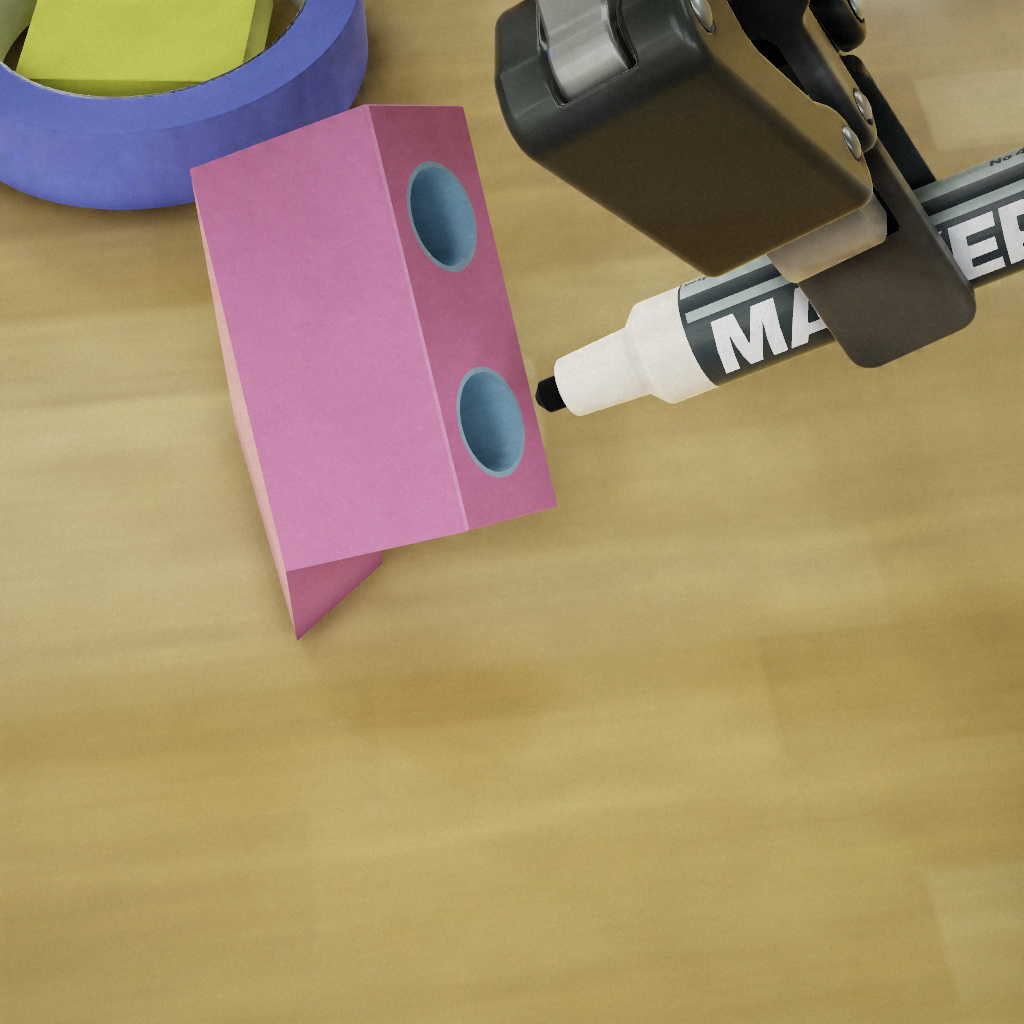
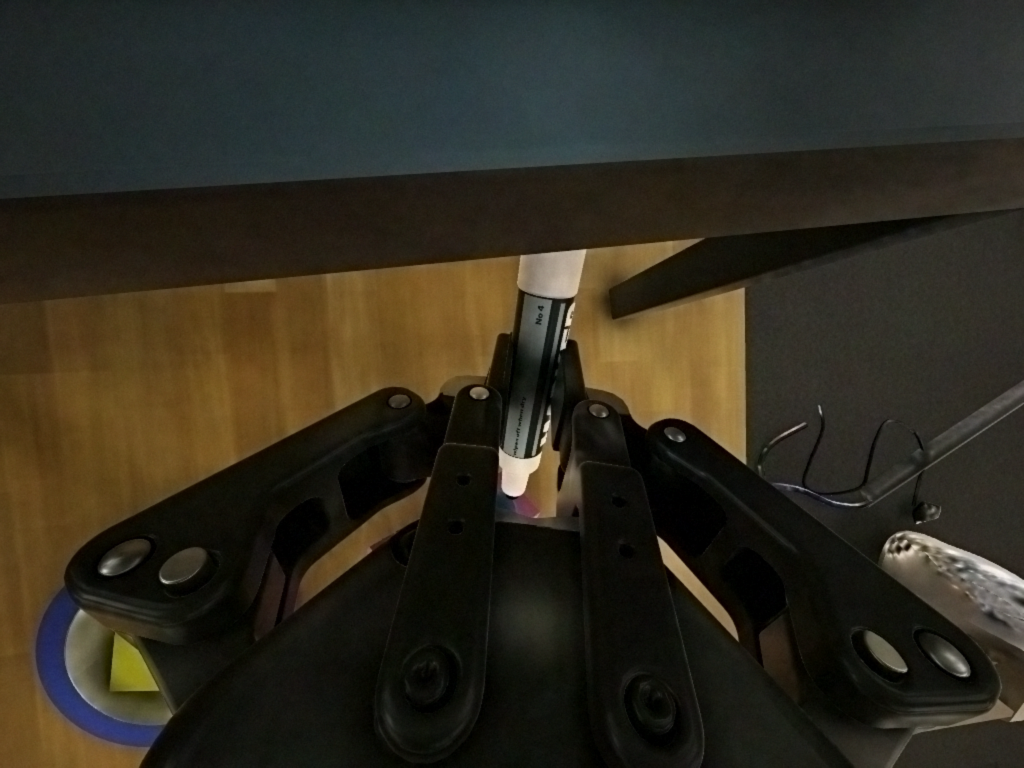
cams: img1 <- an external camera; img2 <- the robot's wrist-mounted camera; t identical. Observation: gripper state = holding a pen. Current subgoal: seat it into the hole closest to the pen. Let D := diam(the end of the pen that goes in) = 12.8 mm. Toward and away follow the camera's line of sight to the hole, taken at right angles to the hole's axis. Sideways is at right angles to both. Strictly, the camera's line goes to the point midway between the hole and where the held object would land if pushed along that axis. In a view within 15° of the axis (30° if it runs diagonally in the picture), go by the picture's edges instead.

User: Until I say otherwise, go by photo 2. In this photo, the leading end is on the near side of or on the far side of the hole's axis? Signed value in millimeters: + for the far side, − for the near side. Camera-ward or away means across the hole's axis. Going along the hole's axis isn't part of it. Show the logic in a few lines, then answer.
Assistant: Photo 2: leading end at (511, 496), hole at (498, 506)
Photo 1: leading end at (538, 399), hole at (491, 421)
Let g be the gap along the axis, d the offset away from photo 2's camera, and s the offset to the right in photo 2
s ≈ 3.3 mm
In photo 2 it looks 6.5 mm out along the axis: 0.65 g + 0.76 d - 0.01 s = 6.5
In photo 1 it looks -1.7 mm across the axis (down is positive): 0.95 d + 0.32 s = -1.7
Solving: g = 13.4 mm, d = -2.9 mm
Answer: -2.9

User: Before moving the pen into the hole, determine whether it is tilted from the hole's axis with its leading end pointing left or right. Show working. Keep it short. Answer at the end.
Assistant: Leading end at (511, 496)
50 mm back along its center line: (527, 404)
If it were straight, that would be at (558, 415)
The difference has a component of 32.7 px left
At about 2.67 px/mm, that's 32.7 / 2.67 = 12.2 mm
Its back end leans asin(12.2 / 50) = 14° that way, so its leading end points right
Answer: right
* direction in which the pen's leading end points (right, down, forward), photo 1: [-0.87, 0.32, 0.37]
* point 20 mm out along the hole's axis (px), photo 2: (512, 479)
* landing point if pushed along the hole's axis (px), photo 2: (501, 514)
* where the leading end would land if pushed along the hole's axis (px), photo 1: (476, 415)

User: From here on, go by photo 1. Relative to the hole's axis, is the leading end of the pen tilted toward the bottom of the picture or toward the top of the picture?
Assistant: down

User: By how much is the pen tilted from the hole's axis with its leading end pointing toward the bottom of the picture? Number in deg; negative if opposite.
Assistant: +7
